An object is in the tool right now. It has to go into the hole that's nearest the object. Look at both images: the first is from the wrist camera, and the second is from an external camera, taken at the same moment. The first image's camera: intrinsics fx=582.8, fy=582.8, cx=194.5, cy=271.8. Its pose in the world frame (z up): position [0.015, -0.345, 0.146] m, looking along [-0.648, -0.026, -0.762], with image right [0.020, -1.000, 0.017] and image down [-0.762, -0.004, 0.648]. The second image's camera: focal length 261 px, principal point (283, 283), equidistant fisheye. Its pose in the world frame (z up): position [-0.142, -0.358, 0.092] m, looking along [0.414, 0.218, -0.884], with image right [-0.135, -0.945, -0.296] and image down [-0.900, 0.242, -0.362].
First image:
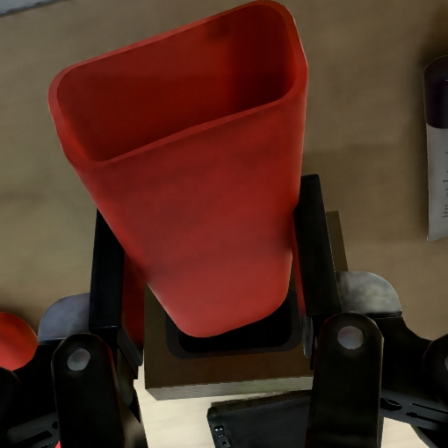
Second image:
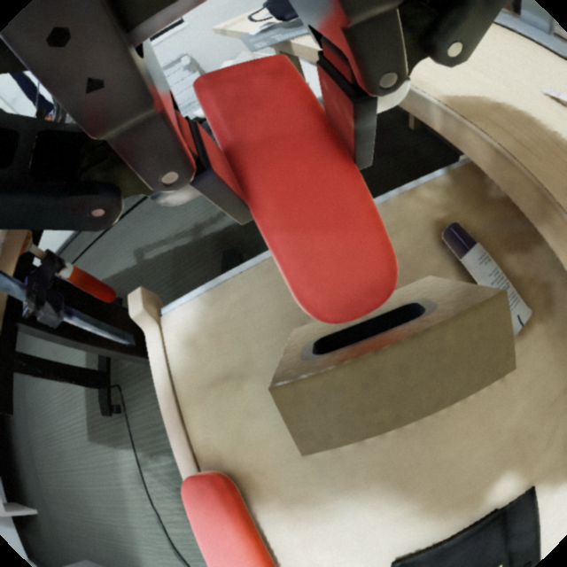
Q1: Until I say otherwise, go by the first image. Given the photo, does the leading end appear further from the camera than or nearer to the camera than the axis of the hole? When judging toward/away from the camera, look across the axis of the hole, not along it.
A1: Further
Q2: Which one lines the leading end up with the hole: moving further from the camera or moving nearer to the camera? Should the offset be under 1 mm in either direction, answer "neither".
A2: Nearer
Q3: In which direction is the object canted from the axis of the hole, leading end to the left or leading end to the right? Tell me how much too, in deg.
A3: Right, 2°
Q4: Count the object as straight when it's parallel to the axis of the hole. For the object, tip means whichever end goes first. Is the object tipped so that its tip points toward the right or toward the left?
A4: Its tip points toward the right.
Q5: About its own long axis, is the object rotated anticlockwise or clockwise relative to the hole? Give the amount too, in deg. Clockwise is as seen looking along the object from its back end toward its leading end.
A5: Anticlockwise, 15°
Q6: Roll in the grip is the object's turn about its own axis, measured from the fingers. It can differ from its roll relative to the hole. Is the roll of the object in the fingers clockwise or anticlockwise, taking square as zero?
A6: Anticlockwise
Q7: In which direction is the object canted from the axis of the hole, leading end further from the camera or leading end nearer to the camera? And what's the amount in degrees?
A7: Nearer, 3°
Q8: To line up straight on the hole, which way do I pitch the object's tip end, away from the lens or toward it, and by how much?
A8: Away from the lens, 3°
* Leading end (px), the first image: (232, 309)
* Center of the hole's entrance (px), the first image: (234, 323)
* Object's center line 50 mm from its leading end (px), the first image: (215, 242)
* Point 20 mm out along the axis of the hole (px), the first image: (232, 305)
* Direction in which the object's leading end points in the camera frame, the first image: [0.14, 0.40, 0.91]
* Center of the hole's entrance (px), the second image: (369, 327)
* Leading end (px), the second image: (361, 313)
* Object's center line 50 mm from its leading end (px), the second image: (299, 178)
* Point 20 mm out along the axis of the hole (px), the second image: (347, 269)
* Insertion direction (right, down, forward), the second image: [0.37, 0.93, 0.03]
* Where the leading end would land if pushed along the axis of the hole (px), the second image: (365, 325)
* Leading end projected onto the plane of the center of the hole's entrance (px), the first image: (232, 313)
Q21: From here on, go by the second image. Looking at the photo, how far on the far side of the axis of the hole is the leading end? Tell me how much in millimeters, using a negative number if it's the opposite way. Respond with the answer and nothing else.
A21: 4
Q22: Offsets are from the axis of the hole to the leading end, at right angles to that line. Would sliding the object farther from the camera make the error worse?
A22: Yes
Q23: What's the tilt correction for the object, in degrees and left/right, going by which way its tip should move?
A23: 3° left
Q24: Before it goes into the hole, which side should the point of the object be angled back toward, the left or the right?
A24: It should be angled back toward the left.
